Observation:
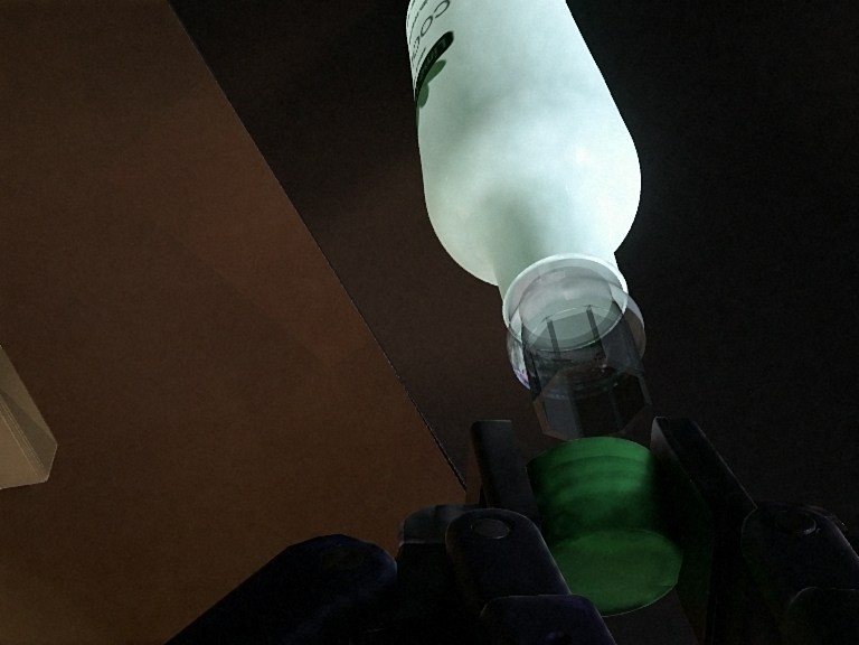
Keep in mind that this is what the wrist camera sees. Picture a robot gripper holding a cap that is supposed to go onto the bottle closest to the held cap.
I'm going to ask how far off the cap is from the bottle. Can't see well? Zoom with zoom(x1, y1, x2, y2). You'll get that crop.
zoom(420, 270, 780, 630)
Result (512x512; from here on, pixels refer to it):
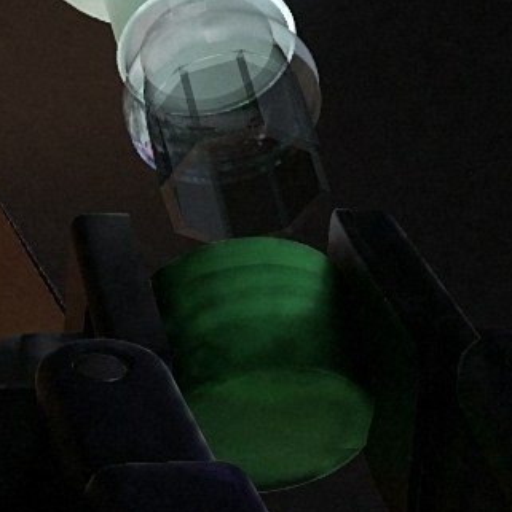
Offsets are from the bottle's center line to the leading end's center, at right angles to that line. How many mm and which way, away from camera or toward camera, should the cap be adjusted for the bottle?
3 mm toward the camera.
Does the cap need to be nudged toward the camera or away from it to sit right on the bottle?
Toward it
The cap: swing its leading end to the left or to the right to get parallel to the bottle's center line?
left
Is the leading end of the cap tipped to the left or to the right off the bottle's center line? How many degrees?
3° right
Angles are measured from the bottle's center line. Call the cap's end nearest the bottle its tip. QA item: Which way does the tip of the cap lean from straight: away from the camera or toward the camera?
The tip leans 3° toward the camera.
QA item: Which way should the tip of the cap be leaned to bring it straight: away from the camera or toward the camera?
The tip should be leaned 3° away from the camera.
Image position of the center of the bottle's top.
(246, 189)
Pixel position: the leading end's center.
(238, 303)
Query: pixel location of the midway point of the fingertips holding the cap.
(229, 289)
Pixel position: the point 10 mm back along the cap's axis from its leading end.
(252, 377)
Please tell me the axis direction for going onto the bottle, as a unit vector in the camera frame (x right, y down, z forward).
[-0.07, -0.64, 0.76]
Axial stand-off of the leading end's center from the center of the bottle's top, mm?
15 mm
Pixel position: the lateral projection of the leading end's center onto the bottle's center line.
(271, 281)
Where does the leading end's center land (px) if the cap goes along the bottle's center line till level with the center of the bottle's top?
(215, 211)
